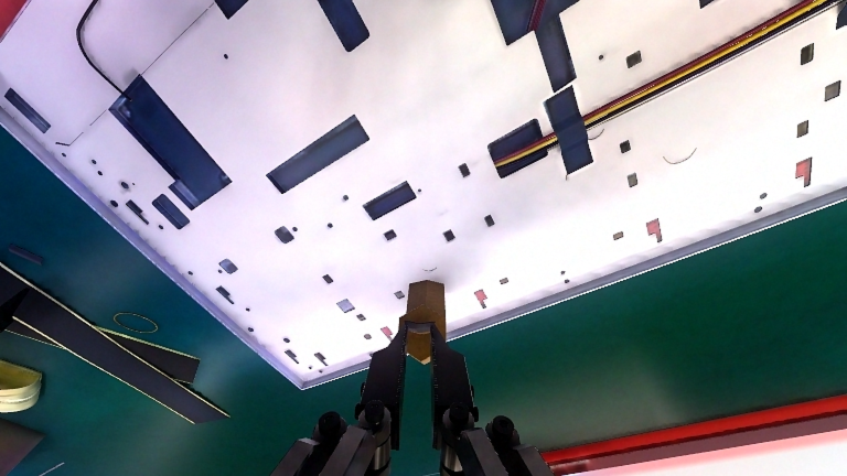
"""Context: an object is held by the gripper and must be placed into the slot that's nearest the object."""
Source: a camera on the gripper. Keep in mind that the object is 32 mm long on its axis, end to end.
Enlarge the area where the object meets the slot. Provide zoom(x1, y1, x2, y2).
zoom(370, 280, 490, 400)
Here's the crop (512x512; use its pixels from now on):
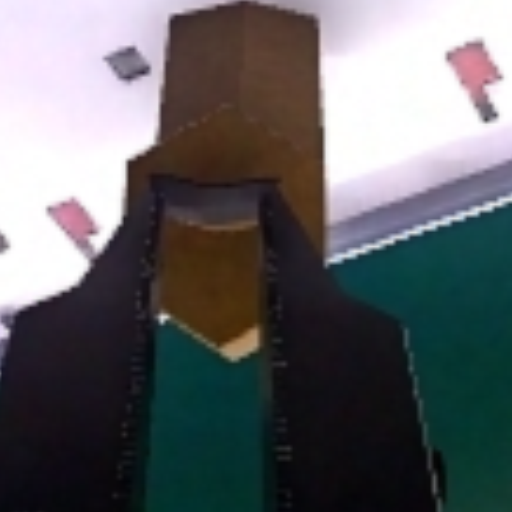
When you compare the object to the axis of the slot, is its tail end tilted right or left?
Right
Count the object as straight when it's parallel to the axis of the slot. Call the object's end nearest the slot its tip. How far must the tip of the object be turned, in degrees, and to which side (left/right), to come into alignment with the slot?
5.9 degrees, right
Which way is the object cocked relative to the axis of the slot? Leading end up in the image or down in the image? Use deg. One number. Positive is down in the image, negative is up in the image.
-0.9
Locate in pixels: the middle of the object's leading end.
(210, 219)
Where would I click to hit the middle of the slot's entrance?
(223, 221)
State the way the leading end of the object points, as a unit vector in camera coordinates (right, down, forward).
[-0.03, 0.43, 0.90]
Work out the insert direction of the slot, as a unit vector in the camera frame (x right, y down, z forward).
[0.07, 0.45, 0.89]
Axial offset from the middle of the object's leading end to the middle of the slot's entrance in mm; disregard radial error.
Hard to tell when looking along the axis: roughly 0 to 8 mm. A side view would settle it.
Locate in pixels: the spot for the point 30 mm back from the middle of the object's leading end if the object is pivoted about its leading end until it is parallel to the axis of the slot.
(188, 179)
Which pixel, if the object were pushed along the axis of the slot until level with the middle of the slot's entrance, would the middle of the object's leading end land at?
(212, 223)
